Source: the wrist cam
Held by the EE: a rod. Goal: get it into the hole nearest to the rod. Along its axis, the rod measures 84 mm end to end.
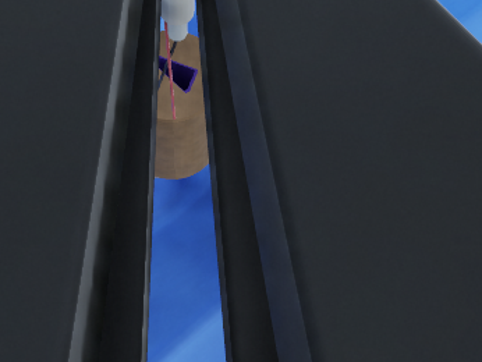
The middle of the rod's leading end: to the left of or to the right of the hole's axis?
Left

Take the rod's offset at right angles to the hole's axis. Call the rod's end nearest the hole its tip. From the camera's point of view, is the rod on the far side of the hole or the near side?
The near side

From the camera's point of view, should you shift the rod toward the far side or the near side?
The far side

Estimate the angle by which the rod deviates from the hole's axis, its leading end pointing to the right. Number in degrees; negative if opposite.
0

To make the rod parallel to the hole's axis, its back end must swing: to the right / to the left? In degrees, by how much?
0°

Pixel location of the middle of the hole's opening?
(170, 73)

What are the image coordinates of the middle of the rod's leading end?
(162, 114)

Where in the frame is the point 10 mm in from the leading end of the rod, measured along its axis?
(160, 81)

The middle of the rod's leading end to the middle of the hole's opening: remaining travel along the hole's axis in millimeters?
2.8 mm

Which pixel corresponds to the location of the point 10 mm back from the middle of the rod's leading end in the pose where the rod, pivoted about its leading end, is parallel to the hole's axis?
(160, 80)

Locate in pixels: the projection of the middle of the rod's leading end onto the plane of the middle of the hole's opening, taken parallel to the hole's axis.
(162, 122)
